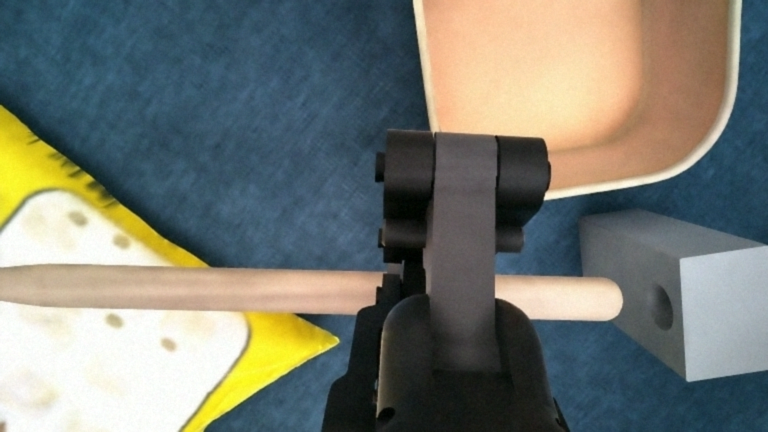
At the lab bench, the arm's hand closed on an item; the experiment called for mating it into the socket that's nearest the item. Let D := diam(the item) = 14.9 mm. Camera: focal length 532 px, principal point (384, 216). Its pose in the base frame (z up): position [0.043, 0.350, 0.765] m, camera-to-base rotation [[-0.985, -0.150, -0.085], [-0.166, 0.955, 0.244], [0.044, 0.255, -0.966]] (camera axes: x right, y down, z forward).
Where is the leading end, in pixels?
(617, 299)
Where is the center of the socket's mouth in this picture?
(659, 306)
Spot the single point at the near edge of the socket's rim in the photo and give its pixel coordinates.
(671, 305)
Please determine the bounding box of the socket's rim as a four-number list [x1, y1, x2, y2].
[647, 283, 673, 330]
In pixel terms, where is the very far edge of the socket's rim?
(648, 308)
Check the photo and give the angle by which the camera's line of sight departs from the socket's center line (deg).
64
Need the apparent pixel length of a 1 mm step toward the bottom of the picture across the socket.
2.8
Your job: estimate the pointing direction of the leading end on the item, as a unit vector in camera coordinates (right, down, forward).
[1.00, 0.04, 0.07]
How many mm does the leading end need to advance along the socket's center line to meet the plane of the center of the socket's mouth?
19.0 mm
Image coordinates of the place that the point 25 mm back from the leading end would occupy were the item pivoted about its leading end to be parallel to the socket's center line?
(546, 309)
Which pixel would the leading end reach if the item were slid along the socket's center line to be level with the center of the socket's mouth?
(670, 291)
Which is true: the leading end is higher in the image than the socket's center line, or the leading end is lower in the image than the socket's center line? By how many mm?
4.7 mm higher
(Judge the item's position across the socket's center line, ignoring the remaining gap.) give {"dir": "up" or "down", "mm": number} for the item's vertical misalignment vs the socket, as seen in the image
{"dir": "up", "mm": 4.7}
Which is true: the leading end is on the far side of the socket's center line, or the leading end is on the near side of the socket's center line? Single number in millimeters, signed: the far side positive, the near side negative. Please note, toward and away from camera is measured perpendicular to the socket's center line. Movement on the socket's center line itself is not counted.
-10.5
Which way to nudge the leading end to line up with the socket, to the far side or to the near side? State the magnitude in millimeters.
10.5 mm to the far side
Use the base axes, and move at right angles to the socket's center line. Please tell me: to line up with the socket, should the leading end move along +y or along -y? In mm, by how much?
8.7 mm +y
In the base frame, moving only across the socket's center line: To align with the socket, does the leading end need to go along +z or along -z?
-z
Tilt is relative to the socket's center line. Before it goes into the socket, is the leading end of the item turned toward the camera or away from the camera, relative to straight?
away
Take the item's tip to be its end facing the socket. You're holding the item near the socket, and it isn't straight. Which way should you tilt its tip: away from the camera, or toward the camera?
toward
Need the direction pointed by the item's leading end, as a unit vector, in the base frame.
[-0.99, -0.12, -0.01]
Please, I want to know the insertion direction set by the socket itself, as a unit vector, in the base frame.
[-0.95, -0.30, 0.00]
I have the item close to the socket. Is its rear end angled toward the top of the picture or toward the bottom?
Top
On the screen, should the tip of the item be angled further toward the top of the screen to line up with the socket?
Yes
